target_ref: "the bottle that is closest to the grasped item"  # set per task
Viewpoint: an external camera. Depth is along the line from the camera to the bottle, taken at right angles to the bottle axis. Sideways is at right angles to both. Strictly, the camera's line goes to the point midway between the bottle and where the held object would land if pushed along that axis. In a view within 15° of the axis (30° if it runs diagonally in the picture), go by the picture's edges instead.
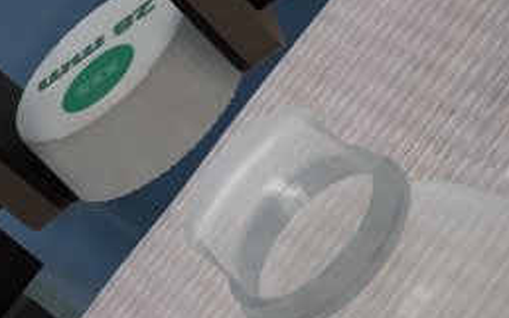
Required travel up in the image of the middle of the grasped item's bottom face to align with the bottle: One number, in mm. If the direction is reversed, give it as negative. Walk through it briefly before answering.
Leading end at (158, 118), bottle at (250, 178)
Gap along the axis ≈ 17.1 mm
Pushed straight on, it lands at (239, 192)
Its miss has a component of 17.3 px down in the image
Scale that way ≈ 6.98 px/mm
Offset = 17.3 / 6.98 = 2.5 mm
So: +2.5
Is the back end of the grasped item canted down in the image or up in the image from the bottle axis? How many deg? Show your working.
Leading end at (158, 118)
10 mm back along its center line: (111, 69)
If it were straight, that would be at (107, 73)
The difference has a component of 5.5 px up in the image
At about 7.36 px/mm, that's 5.5 / 7.36 = 0.7 mm
Its back end leans asin(0.7 / 10) = 4° that way, so its leading end points down in the image
So: Up, 4 degrees
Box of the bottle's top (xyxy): [183, 106, 320, 252]
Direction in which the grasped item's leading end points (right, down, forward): [0.59, 0.63, 0.51]
